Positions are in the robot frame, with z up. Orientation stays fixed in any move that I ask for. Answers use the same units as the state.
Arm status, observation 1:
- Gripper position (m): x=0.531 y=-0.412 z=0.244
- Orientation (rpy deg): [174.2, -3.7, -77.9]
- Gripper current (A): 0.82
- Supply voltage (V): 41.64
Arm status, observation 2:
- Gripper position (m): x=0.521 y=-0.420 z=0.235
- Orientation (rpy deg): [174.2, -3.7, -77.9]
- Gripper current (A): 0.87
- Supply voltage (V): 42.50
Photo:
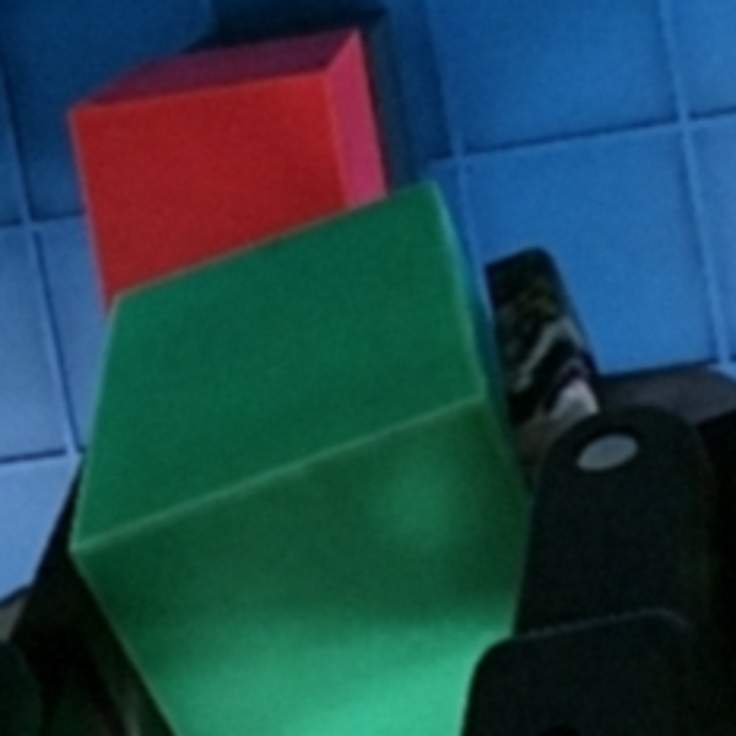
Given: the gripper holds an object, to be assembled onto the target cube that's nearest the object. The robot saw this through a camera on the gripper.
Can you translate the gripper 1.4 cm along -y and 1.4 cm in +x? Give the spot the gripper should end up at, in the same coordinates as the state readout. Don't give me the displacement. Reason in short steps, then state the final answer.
Now at x=0.521 y=-0.420 z=0.235
Move by x=0.014 y=-0.014 z=0.000
x: 0.521 + 0.014 = 0.535
y: -0.420 - 0.014 = -0.434
z: 0.235 + 0.000 = 0.235
Answer: x=0.535 y=-0.434 z=0.235

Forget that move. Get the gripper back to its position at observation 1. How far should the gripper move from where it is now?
x=0.010 y=0.008 z=0.009

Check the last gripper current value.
0.87 A
